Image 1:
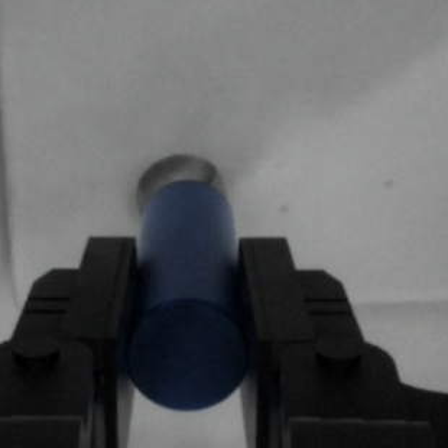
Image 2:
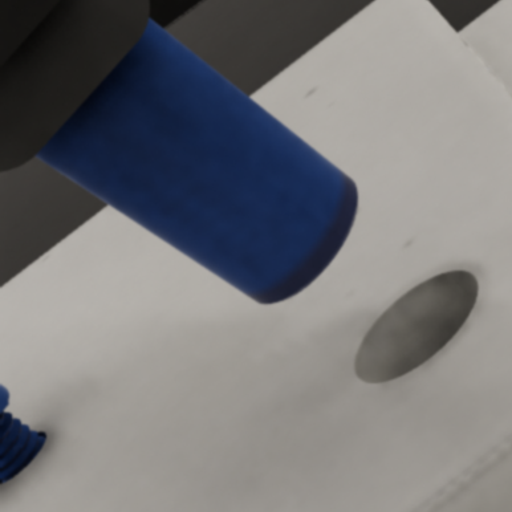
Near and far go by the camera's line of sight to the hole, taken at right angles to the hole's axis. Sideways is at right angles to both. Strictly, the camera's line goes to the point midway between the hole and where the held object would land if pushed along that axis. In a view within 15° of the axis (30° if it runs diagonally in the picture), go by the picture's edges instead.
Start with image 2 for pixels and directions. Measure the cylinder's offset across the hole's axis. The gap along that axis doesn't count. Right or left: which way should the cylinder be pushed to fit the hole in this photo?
It should be pushed to the right.
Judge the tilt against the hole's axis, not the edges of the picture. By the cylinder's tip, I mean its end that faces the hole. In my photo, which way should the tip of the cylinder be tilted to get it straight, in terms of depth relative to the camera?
Toward the camera
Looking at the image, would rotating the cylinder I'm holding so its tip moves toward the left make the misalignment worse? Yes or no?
No
